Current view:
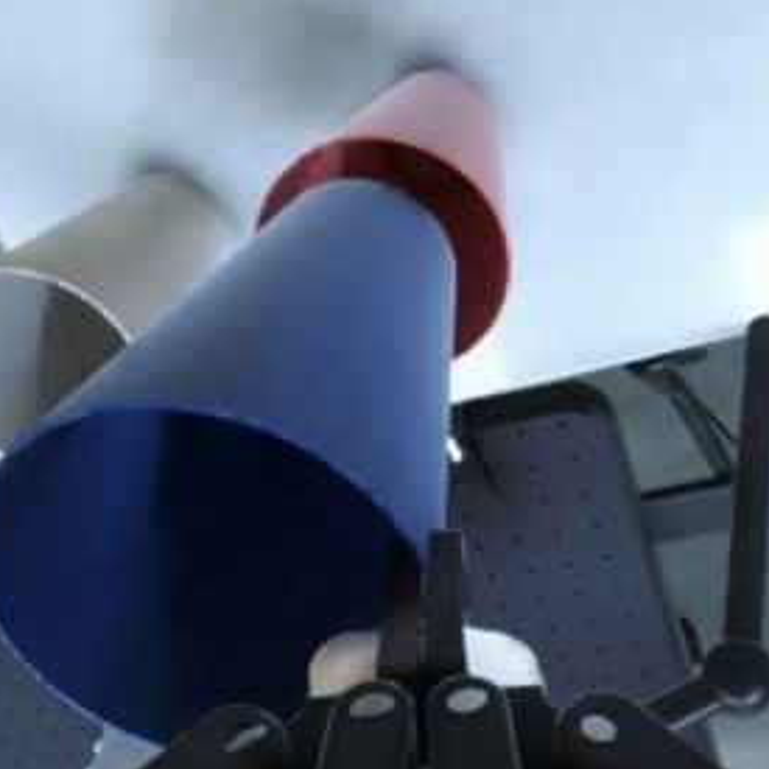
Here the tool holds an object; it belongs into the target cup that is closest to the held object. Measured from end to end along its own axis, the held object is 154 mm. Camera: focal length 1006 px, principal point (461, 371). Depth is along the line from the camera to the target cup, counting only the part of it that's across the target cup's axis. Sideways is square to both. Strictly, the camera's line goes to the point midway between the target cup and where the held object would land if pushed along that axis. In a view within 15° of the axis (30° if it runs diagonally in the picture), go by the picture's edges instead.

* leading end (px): (363, 266)
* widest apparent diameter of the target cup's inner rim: 256 px
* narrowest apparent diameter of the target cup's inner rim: 228 px
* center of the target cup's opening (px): (381, 263)

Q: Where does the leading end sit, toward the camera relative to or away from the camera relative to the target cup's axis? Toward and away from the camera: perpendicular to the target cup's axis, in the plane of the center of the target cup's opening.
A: toward

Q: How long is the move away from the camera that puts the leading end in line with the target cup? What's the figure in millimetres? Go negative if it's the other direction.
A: 9

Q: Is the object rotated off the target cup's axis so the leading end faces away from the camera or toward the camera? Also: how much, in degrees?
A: 0°
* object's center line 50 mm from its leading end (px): (327, 341)
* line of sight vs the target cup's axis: 26°
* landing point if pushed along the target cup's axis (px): (378, 235)

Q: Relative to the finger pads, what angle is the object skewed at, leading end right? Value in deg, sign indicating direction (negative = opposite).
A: 7
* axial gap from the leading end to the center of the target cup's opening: 26 mm
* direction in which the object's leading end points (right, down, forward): [0.12, -0.51, 0.85]
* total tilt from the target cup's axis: 0°
